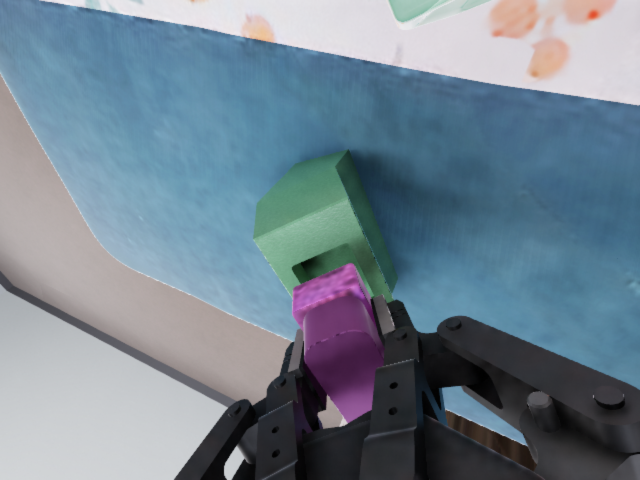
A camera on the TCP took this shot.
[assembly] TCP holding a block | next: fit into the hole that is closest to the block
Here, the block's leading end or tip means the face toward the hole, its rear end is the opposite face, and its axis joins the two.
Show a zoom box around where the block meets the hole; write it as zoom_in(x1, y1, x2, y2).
zoom_in(200, 210, 440, 450)
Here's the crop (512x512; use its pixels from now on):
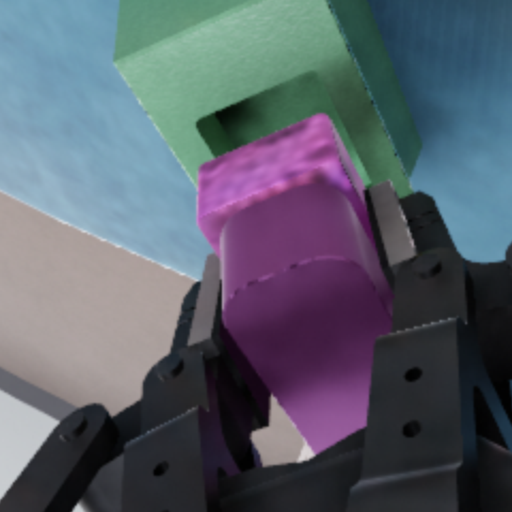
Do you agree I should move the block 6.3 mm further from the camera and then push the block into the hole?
No. Swing the block's rear end 2 degrees to the right and 5 degrees further from the camera, pivoting on its leading end. Then make that move, and guide it straight in.
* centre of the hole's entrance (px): x=301, y=182
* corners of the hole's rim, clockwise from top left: x=192, y=121, x=315, y=68, x=396, y=235, x=289, y=277
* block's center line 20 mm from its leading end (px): x=327, y=297
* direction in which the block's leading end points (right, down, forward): [-0.05, -0.46, 0.89]
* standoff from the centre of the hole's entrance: 27.5 mm
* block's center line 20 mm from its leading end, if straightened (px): x=331, y=302
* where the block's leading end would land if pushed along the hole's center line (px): x=297, y=165
